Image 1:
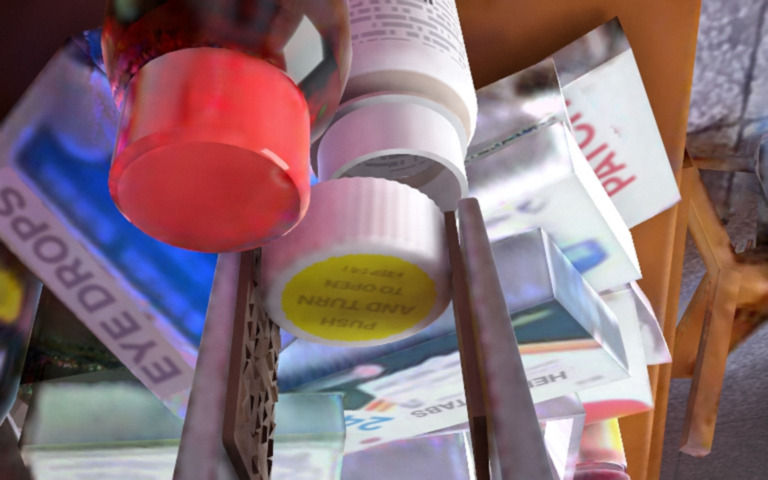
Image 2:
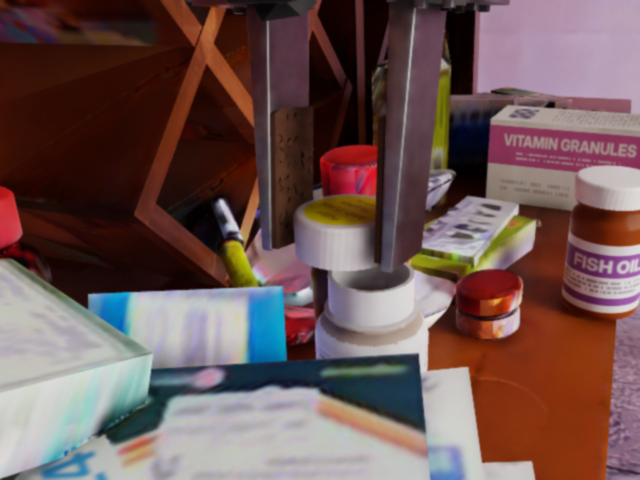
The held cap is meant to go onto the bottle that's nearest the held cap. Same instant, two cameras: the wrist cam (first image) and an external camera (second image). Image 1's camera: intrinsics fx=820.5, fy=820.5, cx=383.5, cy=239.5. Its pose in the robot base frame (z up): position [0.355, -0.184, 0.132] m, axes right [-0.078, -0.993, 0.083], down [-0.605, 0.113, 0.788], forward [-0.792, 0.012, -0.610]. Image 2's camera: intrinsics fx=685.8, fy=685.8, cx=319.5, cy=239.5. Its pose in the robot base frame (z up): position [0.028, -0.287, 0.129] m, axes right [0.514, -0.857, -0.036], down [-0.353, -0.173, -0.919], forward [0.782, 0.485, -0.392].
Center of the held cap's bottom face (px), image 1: (355, 239)
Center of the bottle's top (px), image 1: (394, 200)
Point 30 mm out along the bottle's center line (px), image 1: (409, 323)
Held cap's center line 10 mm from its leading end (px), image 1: (357, 279)
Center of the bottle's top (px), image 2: (370, 272)
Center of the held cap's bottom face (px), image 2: (347, 249)
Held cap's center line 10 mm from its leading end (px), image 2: (346, 223)
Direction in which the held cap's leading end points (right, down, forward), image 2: [0.04, 0.92, 0.38]
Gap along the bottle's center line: 7.9 mm
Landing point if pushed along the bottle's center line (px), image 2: (347, 269)
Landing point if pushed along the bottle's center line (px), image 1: (352, 209)
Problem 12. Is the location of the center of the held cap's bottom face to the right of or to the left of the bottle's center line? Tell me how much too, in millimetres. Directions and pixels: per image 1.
8.8 mm left
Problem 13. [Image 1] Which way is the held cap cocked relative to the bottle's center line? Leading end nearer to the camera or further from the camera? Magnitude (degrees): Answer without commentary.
0°
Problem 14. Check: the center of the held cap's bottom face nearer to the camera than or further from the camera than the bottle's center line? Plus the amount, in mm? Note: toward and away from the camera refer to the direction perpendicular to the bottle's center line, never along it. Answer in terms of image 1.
1.4 mm further
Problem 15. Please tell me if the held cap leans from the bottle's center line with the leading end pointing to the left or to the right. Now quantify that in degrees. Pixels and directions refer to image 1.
1° right
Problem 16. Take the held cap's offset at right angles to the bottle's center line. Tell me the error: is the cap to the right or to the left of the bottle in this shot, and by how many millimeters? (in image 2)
To the left, 8.3 millimeters
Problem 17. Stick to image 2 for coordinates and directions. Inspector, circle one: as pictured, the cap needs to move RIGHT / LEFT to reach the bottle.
Right
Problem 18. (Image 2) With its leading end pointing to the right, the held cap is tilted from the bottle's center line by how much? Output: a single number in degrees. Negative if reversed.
0
